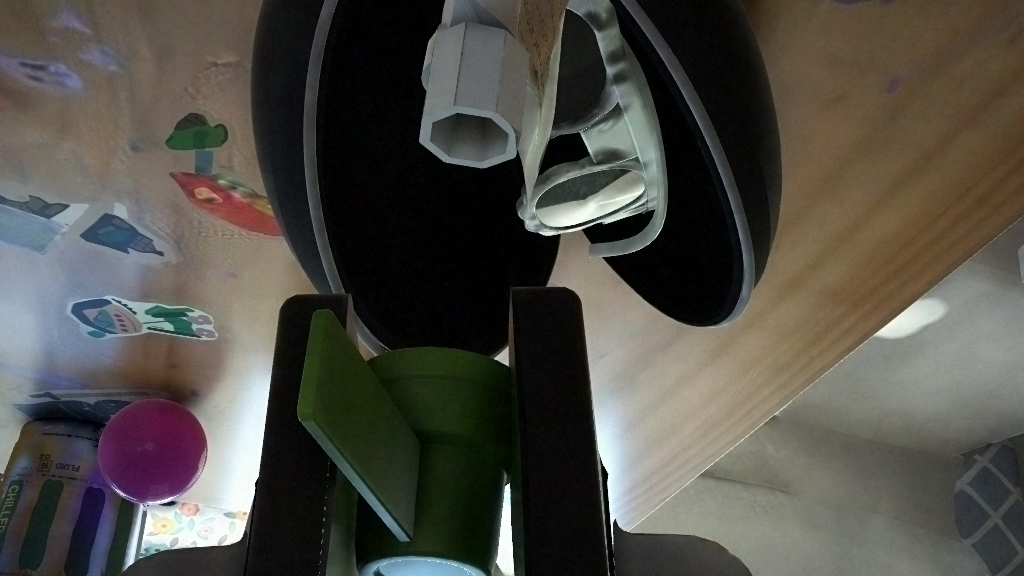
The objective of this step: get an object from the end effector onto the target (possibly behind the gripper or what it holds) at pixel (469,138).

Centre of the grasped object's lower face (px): (440, 386)
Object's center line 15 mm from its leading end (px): (426, 526)
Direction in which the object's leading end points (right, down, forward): [0.05, -0.85, 0.53]
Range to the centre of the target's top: 14.0 cm
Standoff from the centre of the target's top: 33 mm
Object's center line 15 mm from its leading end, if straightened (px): (422, 529)
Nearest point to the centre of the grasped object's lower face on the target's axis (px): (436, 398)
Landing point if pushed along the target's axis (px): (474, 121)

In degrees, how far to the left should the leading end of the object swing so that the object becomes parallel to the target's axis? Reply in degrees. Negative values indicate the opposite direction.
-2

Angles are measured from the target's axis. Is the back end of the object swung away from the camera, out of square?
No

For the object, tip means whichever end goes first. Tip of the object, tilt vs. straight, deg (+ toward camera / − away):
-4°

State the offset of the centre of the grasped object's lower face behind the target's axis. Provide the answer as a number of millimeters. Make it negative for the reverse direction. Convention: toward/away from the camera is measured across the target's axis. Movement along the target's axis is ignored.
-3
